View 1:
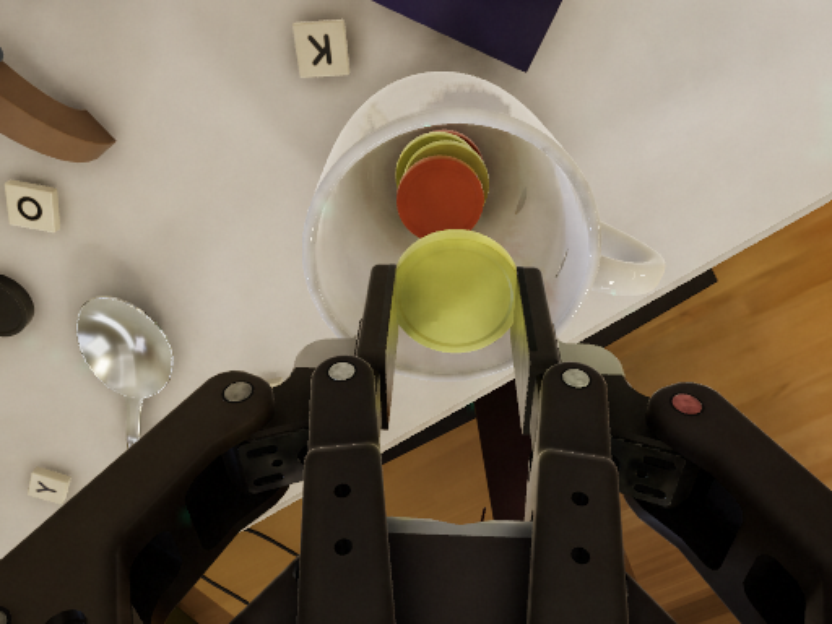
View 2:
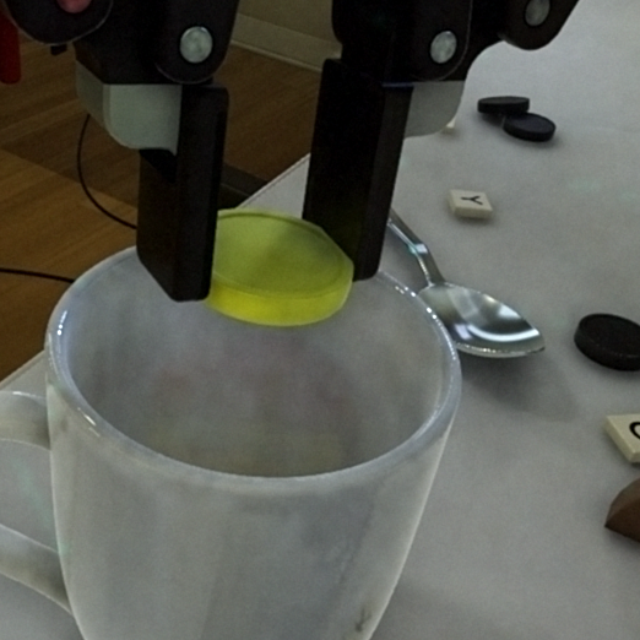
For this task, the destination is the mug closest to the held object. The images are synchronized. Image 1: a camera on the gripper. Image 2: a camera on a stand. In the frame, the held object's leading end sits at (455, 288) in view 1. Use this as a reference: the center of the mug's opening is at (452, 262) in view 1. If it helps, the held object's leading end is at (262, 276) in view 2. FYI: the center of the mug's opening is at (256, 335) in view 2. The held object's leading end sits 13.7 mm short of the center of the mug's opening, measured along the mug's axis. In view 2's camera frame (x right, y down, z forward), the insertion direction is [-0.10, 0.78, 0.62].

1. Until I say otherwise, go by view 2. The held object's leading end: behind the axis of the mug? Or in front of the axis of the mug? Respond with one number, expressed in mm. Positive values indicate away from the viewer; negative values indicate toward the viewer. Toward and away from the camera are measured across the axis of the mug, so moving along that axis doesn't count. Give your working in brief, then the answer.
View 2: leading end at (262, 276), mug at (256, 335)
View 1: leading end at (455, 288), mug at (452, 262)
Let g be the gap along the axis, d the offset away from view 2's camera, and s the offset to the right in view 2
s ≈ -0.3 mm
In view 2 it looks 11.3 mm out along the axis: 0.8 g + 0.6 d = 11.3
In view 1 it looks -0.1 mm across the axis (right is positive): -0.62 d - 0.78 s = -0.1
Solving: g = 13.7 mm, d = 0.5 mm
Answer: 0.5
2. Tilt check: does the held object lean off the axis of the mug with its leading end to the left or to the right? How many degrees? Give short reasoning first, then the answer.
Leading end at (262, 276)
10 mm back along its center line: (272, 230)
If it were straight, that would be at (269, 230)
The difference has a component of 2.9 px to the right
At about 5.47 px/mm, that's 2.9 / 5.47 = 0.5 mm
Its tail end leans asin(0.5 / 10) = 3° that way, so its leading end points to the left
Answer: 3° left
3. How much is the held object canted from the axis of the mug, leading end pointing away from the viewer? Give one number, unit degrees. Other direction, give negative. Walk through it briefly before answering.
Leading end at (262, 276)
10 mm back along its center line: (272, 230)
If it were straight, that would be at (269, 230)
The difference has a component of 1.0 px away from the viewer
At about 2.76 px/mm, that's 1.0 / 2.76 = 0.4 mm
Its tail end leans asin(0.4 / 10) = 2° that way, so its leading end points toward the viewer
Answer: -2
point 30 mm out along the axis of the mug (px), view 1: (460, 318)
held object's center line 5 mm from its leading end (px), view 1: (455, 297)
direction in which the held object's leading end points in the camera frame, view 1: [0.05, -0.50, 0.86]
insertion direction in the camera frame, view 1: [-0.01, -0.50, 0.87]
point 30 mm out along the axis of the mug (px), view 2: (274, 201)
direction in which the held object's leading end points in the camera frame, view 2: [-0.15, 0.79, 0.59]
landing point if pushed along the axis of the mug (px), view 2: (254, 333)
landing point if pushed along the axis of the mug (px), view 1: (451, 265)
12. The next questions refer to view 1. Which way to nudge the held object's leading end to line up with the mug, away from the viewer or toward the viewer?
toward
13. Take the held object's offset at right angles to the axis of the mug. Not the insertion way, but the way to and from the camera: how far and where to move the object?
0.7 mm closer to the camera
